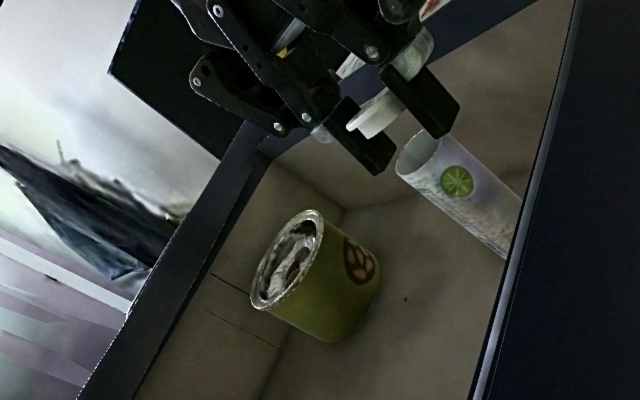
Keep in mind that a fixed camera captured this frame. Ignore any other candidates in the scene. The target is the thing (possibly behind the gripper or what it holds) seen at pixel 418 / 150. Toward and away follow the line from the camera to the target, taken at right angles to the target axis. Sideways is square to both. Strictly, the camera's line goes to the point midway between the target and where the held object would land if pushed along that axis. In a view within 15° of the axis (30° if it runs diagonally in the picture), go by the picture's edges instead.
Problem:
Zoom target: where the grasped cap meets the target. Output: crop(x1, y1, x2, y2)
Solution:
crop(330, 40, 480, 190)
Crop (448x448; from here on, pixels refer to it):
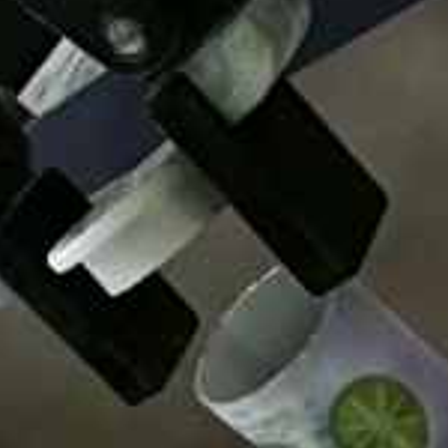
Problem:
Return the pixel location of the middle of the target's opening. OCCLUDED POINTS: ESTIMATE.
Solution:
(264, 330)
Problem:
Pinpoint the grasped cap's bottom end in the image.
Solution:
(179, 234)
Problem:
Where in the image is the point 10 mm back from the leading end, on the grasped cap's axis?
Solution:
(136, 184)
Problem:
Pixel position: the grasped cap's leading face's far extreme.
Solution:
(169, 230)
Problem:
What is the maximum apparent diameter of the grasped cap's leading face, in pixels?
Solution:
187 px
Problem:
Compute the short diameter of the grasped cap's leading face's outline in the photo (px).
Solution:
21 px
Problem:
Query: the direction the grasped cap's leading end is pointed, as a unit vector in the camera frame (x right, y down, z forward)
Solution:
[0.67, 0.73, 0.15]
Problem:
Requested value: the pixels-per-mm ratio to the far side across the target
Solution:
2.8
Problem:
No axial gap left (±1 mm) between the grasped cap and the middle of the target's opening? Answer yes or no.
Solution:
no
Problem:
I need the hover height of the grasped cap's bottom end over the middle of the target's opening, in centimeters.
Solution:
2.14 cm
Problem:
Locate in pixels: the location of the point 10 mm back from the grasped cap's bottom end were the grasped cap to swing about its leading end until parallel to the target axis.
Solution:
(131, 193)
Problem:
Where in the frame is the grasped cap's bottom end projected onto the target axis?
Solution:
(167, 248)
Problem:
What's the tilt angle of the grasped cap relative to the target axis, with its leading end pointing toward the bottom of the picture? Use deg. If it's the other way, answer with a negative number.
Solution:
+9
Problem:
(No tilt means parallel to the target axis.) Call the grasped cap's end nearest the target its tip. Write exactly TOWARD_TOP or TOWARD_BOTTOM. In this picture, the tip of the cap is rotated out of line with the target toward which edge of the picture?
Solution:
TOWARD_BOTTOM
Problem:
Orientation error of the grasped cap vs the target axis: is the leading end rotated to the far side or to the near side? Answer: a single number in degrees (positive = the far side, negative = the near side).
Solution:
-14
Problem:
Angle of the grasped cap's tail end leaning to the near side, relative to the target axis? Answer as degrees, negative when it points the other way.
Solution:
-14
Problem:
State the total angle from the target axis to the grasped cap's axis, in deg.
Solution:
17°
